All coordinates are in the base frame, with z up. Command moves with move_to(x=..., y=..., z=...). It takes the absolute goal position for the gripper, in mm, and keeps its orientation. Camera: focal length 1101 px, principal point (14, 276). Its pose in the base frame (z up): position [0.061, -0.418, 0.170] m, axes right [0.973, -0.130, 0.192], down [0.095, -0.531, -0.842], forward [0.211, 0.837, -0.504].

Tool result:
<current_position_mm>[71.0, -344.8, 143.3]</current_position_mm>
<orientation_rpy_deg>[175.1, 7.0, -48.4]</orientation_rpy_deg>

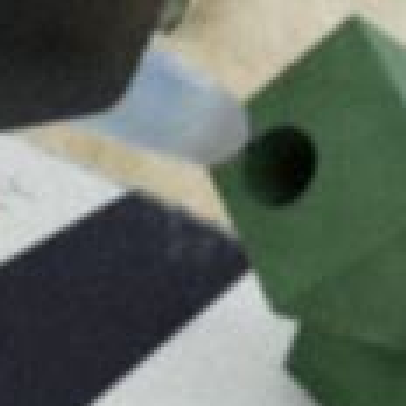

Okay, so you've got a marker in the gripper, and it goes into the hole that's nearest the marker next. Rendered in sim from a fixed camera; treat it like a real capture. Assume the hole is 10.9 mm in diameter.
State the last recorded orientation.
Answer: [175.1, 7.0, -48.4]
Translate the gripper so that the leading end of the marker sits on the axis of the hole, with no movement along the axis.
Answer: move_to(x=69.7, y=-343.0, z=142.1)
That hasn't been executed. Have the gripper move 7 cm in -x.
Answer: move_to(x=1.0, y=-344.8, z=143.3)
